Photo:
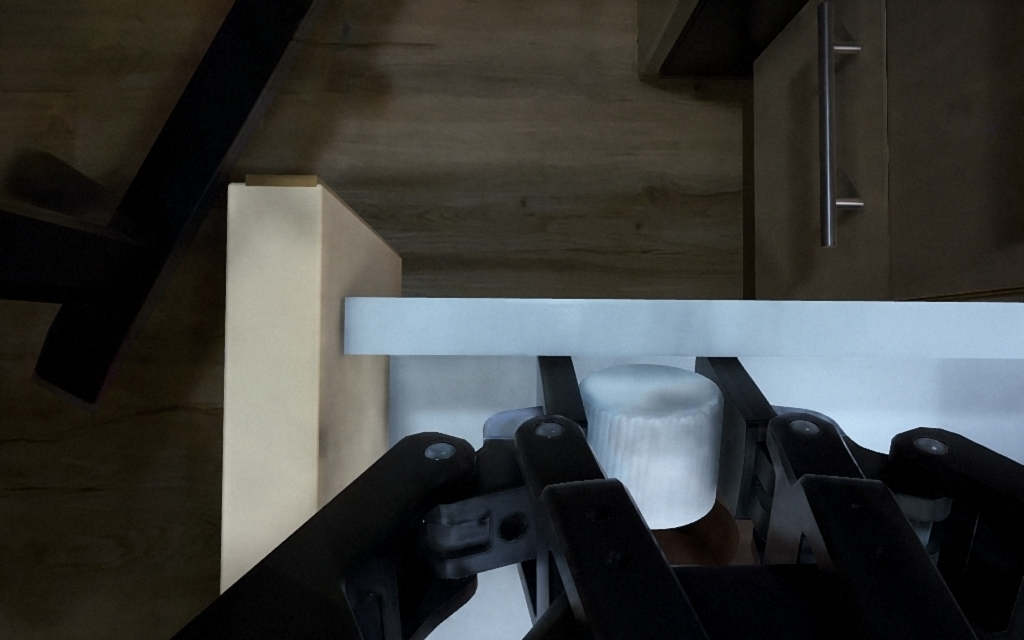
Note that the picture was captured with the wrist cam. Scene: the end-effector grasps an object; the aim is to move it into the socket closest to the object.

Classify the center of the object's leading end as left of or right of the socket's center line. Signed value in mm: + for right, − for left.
-5.6
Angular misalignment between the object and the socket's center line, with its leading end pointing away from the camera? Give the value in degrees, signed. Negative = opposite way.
-8
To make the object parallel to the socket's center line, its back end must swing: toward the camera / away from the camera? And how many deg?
Toward, 8°
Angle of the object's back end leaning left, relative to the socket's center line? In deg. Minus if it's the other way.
+3
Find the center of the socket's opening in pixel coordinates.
[664, 524]
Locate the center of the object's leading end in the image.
[641, 489]
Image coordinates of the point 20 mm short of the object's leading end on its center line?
[644, 402]
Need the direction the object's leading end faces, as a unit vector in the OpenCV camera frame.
[0.01, 0.96, 0.27]
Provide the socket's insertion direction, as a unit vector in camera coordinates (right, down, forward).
[-0.01, 0.91, 0.41]
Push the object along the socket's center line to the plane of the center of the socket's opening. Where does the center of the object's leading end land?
[637, 521]
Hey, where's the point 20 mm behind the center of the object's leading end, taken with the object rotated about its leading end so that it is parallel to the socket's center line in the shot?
[649, 409]
